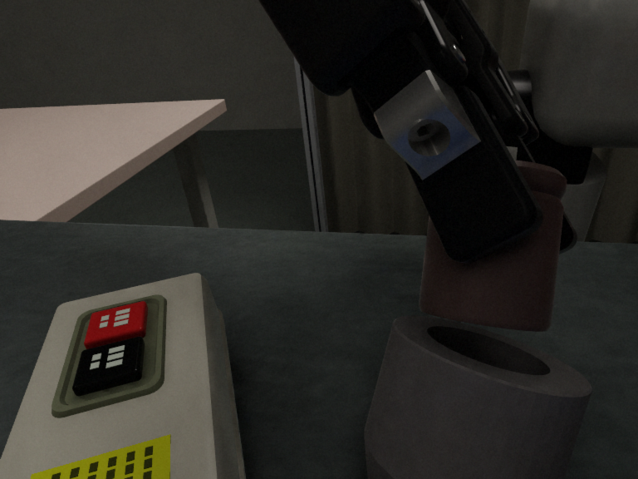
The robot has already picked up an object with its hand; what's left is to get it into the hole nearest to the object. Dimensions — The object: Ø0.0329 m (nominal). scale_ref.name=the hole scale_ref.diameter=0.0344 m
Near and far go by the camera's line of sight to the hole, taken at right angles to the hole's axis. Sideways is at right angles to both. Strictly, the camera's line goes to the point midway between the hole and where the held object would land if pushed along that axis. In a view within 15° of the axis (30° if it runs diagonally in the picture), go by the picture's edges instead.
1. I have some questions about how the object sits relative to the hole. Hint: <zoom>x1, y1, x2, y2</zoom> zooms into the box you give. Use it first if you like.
<zoom>290, 139, 630, 479</zoom>
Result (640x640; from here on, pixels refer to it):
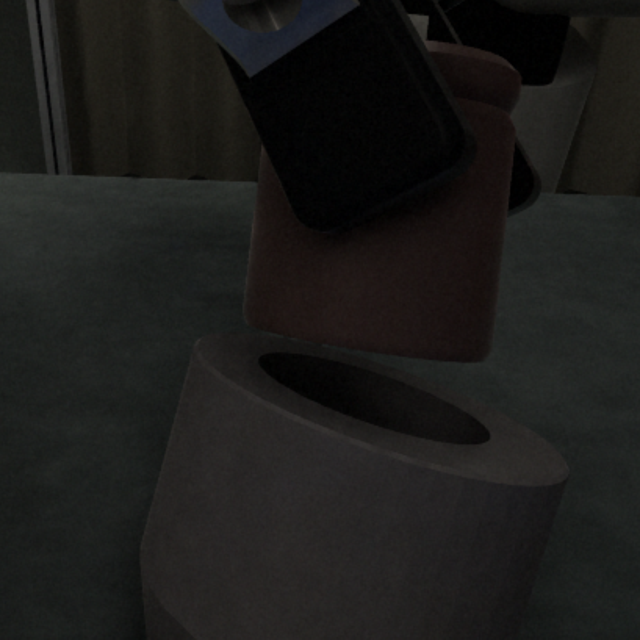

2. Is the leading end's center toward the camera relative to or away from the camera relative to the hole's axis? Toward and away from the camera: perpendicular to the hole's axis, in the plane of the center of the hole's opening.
Toward

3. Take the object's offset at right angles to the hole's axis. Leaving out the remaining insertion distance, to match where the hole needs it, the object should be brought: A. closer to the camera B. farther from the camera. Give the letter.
B

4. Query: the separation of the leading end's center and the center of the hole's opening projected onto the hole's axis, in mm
10.0 mm

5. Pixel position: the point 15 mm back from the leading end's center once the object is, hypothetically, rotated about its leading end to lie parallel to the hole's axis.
[390, 236]

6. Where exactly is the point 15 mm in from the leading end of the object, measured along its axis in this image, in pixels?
[372, 232]

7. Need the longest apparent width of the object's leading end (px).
252 px

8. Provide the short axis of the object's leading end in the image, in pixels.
21 px

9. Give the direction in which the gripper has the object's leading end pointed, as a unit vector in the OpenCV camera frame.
[-0.12, 0.99, -0.04]

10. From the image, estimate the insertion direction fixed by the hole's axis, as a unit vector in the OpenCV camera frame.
[-0.24, 0.97, 0.10]

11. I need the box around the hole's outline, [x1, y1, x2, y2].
[258, 352, 490, 444]

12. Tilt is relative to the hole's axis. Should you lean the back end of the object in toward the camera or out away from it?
toward

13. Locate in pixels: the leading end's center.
[360, 339]

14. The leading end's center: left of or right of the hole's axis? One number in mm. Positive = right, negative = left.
-3.2

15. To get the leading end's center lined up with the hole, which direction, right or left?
Right

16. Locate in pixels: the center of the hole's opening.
[369, 393]

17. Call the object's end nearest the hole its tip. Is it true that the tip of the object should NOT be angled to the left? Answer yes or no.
no

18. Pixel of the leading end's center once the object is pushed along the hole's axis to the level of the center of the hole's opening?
[341, 406]
